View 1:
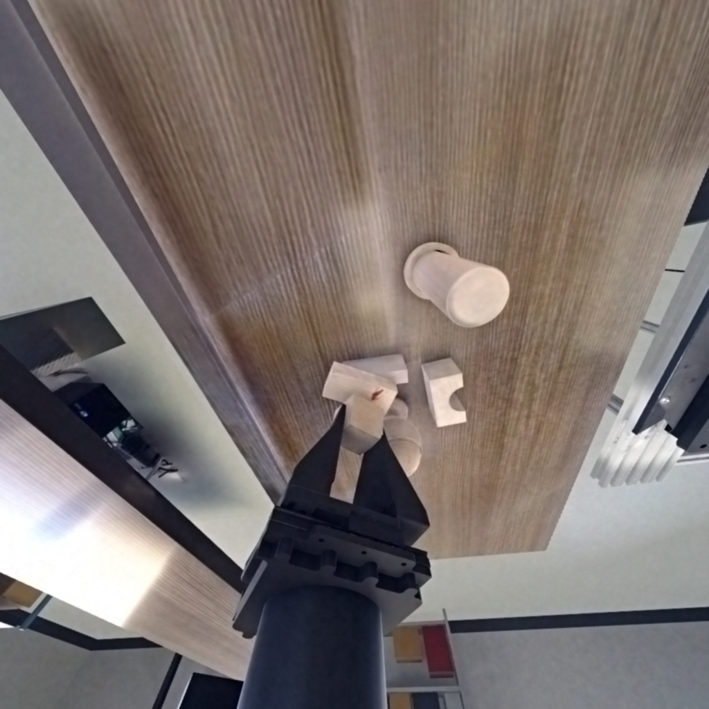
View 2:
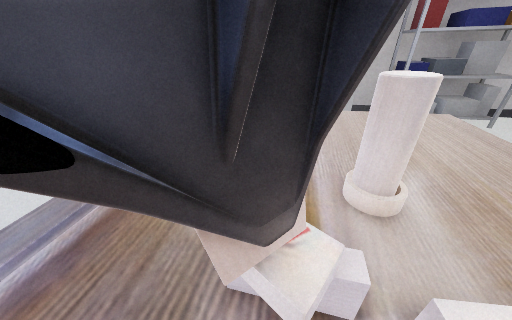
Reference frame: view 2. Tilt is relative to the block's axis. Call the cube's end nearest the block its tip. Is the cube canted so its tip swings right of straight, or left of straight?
Right
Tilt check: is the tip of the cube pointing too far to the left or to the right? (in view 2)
right
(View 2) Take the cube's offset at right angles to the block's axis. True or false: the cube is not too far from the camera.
True
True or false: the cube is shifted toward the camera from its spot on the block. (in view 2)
True
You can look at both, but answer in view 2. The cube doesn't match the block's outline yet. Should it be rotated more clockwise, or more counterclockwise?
It should be rotated more counterclockwise.
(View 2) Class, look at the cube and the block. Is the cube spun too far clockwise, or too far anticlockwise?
clockwise
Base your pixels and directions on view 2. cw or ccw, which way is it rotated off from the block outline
cw
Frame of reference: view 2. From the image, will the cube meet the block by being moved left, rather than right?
No
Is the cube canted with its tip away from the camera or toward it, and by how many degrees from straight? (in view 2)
Tip away from the camera, 3°
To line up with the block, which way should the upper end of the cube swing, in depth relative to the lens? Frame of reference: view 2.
Away from the lens
